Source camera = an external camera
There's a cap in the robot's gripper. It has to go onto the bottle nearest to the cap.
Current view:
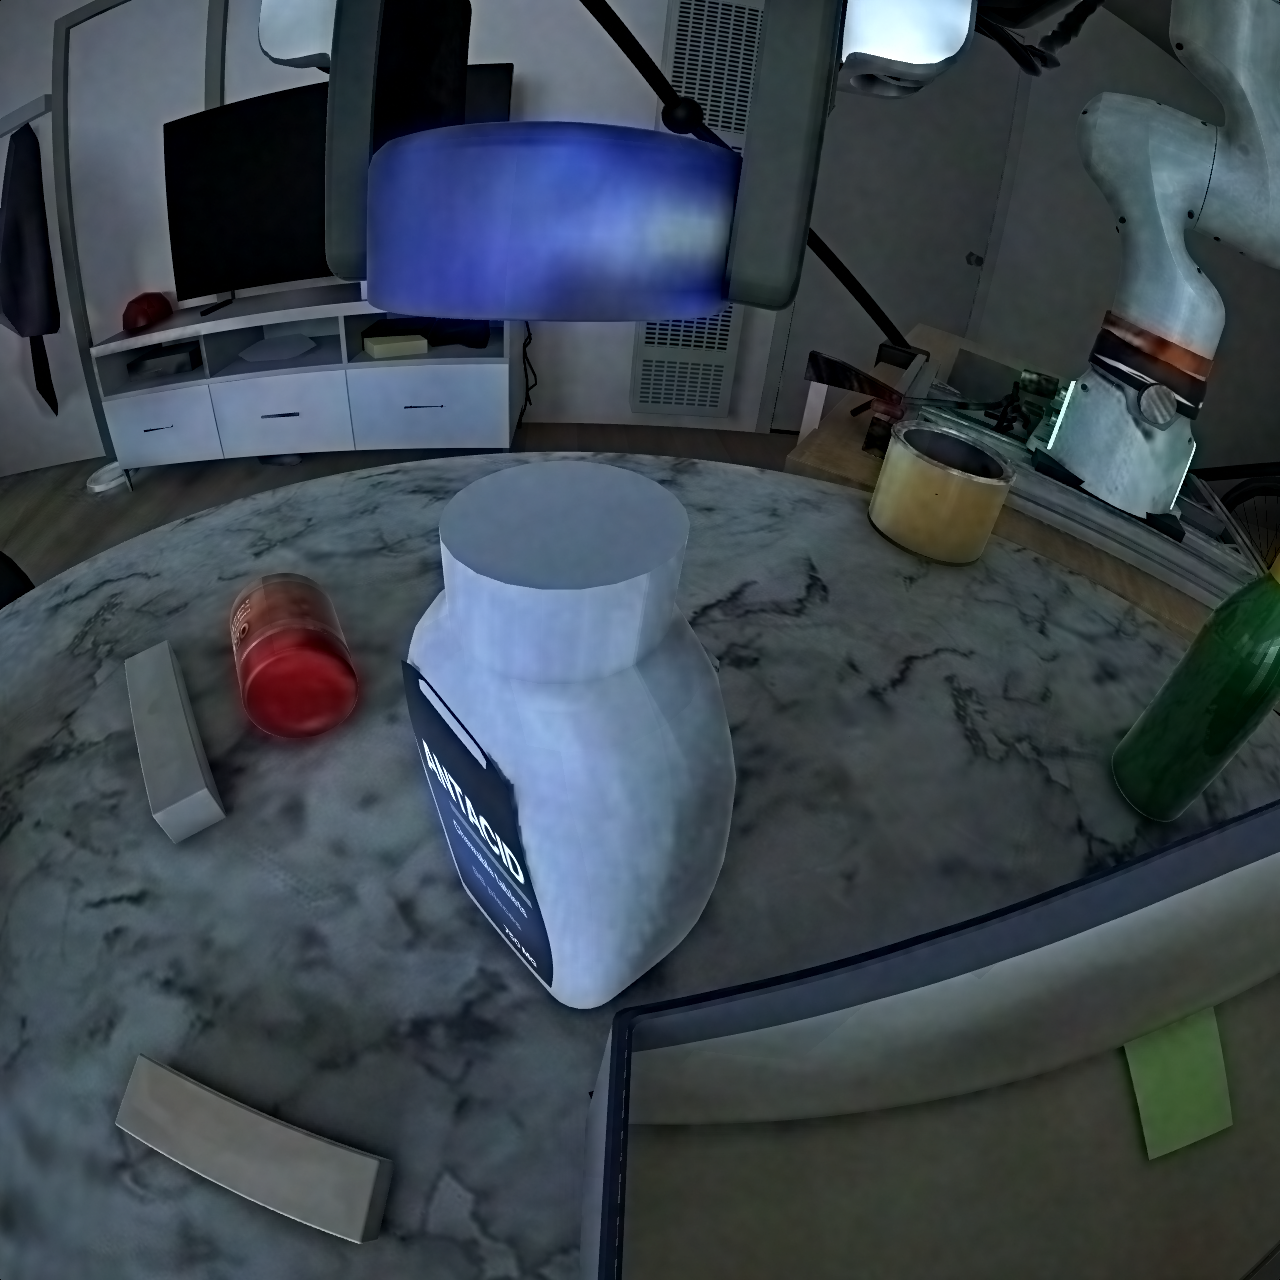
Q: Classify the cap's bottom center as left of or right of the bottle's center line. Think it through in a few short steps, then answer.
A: Bottom at x=550, y=288, bottle at x=563, y=512
Gap along the axis ≈ 33.3 mm
Pushed straight on, it lands at x=545, y=545
Its miss has a component of 17.8 px left
Scale that way ≈ 7.28 px/mm
Offset = 17.8 / 7.28 = 2.4 mm
So: Left
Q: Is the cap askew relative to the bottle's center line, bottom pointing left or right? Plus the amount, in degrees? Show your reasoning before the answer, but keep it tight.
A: Bottom at x=550, y=288
10 mm back along its center line: x=555, y=199
If it were straight, that would be at x=554, y=199
The difference has a component of 0.8 px right
At about 9.75 px/mm, that's 0.8 / 9.75 = 0.1 mm
Its tail end leans asin(0.1 / 10) = 1° that way, so its bottom points left
So: Left, 1°
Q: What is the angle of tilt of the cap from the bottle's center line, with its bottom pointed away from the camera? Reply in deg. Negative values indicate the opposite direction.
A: 0
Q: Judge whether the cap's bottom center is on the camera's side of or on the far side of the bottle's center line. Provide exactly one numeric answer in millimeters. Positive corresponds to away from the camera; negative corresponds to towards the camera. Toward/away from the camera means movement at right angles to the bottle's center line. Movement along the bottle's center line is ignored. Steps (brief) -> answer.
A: Bottom at x=550, y=288, bottle at x=563, y=512
Gap along the axis ≈ 33.3 mm
Pushed straight on, it lands at x=545, y=545
Its miss has a component of 33.5 px towards the camera
Scale that way ≈ 3.73 px/mm
Offset = 33.5 / 3.73 = 9.0 mm
So: -9.0
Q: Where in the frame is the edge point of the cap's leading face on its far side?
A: x=553, y=268
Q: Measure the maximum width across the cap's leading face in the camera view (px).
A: 362 px
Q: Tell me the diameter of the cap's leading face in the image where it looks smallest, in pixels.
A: 54 px
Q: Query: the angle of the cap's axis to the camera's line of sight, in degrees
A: 81°
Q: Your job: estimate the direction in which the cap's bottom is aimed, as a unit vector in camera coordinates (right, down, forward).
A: [-0.09, 0.76, 0.64]
